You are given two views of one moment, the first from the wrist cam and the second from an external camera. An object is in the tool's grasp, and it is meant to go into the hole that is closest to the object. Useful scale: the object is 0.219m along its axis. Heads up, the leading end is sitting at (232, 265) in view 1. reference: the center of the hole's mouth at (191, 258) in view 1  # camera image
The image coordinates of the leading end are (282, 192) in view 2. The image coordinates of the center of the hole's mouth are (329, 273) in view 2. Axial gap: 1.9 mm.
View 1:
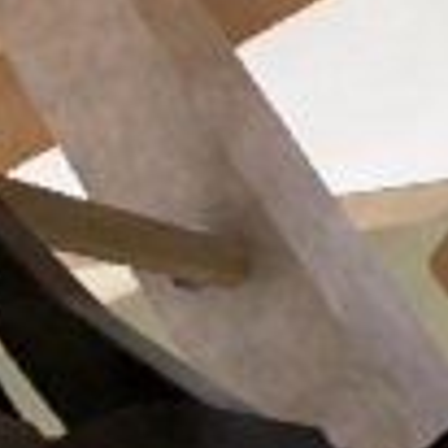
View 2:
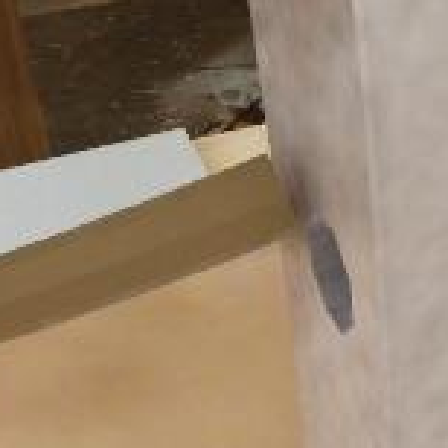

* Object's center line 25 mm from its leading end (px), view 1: (149, 244)
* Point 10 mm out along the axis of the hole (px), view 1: (161, 262)
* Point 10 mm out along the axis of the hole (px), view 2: (234, 299)
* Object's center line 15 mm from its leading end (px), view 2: (148, 245)
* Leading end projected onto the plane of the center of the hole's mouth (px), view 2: (299, 188)
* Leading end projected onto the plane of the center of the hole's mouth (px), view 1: (238, 264)

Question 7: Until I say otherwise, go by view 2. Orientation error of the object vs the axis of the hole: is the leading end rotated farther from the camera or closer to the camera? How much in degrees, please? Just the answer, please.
10.1° closer

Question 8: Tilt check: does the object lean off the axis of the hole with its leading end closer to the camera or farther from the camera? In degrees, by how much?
10.1° closer

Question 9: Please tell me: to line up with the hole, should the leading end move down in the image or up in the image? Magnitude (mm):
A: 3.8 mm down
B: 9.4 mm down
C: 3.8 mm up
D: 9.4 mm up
B

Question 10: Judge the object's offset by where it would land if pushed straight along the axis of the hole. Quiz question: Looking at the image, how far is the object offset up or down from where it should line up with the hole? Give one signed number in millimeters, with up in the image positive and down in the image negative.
+9.4 mm

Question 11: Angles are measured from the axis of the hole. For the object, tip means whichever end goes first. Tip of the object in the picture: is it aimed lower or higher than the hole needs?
higher

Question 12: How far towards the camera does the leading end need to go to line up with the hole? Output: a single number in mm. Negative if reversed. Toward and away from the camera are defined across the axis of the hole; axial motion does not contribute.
3.3

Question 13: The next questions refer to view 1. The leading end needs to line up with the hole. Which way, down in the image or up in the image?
Up

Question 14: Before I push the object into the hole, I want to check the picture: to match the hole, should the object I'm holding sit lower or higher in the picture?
higher
